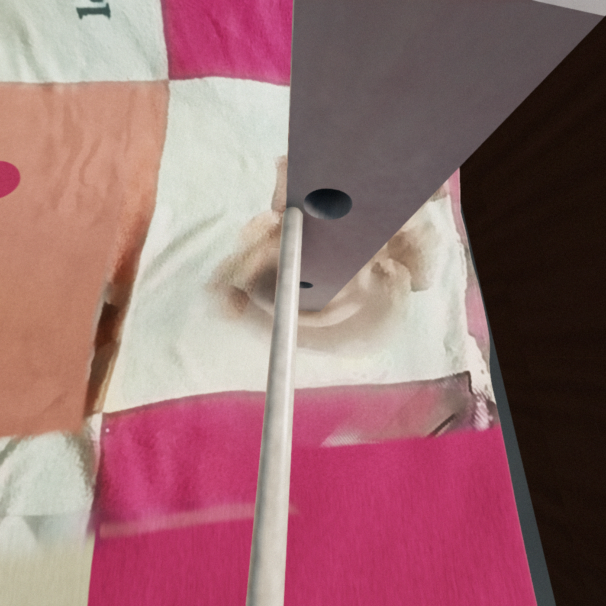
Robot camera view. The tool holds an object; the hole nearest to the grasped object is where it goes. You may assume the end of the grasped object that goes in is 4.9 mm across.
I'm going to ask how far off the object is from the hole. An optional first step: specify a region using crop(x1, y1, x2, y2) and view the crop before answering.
crop(190, 160, 360, 330)
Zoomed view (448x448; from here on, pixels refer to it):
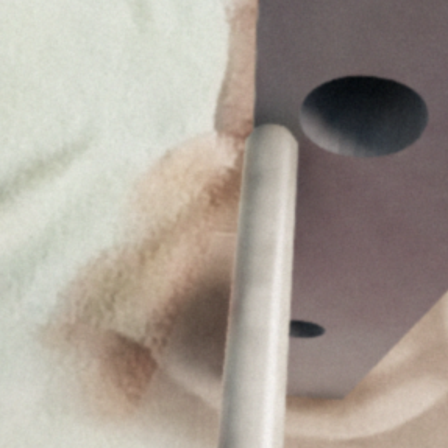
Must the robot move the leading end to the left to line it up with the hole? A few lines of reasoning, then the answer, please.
Leading end at [272, 135], hole at [362, 120]
Gap along the axis ≈ 0.2 mm
Pushed straight in, it lands at [272, 134]
Its miss has a component of 88.6 px to the left
Scale that way ≈ 11.75 px/mm
Offset = 88.6 / 11.75 = 7.5 mm
=> no
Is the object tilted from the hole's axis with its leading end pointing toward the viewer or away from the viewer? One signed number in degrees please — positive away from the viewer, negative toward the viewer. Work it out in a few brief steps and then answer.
Leading end at [272, 135]
20 mm back along its center line: [256, 357]
If it were straight, that would be at [248, 356]
The difference has a component of 0.7 px away from the viewer
At about 3.13 px/mm, that's 0.7 / 3.13 = 0.2 mm
Its back end leans asin(0.2 / 20) = 1° that way, so its leading end points toward the viewer
=> -1
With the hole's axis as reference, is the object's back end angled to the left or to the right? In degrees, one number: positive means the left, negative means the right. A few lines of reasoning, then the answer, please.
Leading end at [272, 135]
20 mm back along its center line: [256, 357]
If it were straight, that would be at [248, 356]
The difference has a component of 7.4 px to the right
At about 12.45 px/mm, that's 7.4 / 12.45 = 0.6 mm
Its back end leans asin(0.6 / 20) = 2° that way, so its leading end points to the left
=> -2
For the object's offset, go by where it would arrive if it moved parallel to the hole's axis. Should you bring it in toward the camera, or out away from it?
In toward the camera
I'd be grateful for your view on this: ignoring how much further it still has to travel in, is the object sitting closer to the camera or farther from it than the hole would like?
farther
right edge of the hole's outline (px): [427, 126]
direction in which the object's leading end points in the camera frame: [0.06, -0.98, 0.21]
